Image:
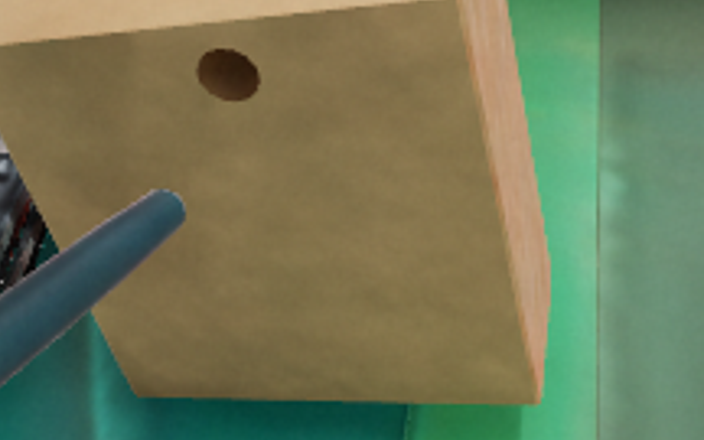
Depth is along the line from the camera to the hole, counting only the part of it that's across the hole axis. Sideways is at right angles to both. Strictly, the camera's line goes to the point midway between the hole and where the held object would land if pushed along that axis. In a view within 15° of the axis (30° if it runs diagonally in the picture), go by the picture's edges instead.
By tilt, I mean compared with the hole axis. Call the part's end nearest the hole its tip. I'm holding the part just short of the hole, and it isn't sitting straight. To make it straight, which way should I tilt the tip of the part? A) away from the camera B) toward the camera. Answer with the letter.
B
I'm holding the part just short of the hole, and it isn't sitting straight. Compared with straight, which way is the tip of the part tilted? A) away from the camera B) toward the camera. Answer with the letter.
A
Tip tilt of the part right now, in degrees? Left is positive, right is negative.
-18°
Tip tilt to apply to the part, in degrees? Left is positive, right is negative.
+18°
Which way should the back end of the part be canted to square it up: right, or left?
It should be canted right.
